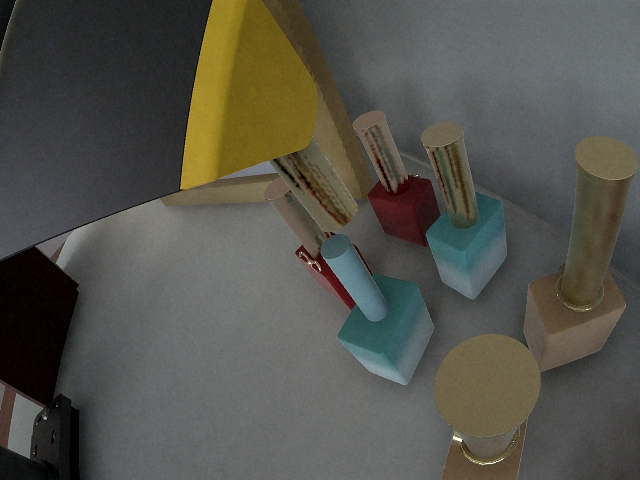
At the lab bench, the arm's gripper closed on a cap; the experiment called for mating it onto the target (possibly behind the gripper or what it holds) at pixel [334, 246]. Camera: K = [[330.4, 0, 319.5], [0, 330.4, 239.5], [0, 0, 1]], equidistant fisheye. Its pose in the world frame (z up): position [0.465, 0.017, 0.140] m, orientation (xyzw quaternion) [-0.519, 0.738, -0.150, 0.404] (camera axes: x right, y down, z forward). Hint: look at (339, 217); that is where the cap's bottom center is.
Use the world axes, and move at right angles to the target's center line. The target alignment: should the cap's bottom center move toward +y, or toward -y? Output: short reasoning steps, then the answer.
Move to the right ≈ -5.5 mm, along [0.18, -0.98, 0.00]
Move further from the camera ≈ -3.9 mm, along [0.98, 0.18, 0.00]
y: -5.5 × -0.98 + -3.9 × 0.18 = 4.7 mm
=> +y
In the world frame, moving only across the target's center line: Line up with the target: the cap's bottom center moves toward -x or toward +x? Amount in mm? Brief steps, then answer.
Move to the right ≈ -5.5 mm, along [0.18, -0.98, 0.00]
Move further from the camera ≈ -3.9 mm, along [0.98, 0.18, 0.00]
x: -5.5 × 0.18 + -3.9 × 0.98 = -4.8 mm
=> 4.8 mm -x
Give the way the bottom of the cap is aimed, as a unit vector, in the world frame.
[-0.19, -0.10, -0.98]
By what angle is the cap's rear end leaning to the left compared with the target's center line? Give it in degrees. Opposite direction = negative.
4
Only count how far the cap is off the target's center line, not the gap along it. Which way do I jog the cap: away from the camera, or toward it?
toward
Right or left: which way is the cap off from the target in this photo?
It's off to the right.
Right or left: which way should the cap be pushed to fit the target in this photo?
It should be pushed to the left.
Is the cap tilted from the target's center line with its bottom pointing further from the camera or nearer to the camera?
Nearer
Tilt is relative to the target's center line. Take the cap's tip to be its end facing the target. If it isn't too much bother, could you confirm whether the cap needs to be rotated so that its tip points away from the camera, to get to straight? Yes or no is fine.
Yes
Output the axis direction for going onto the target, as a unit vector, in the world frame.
[0.00, 0.00, -1.00]
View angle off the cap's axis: 64 degrees
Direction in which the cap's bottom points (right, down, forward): [0.54, 0.71, 0.46]
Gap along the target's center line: 5.1 mm
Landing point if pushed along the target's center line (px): (346, 228)
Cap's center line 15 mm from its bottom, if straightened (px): (315, 177)
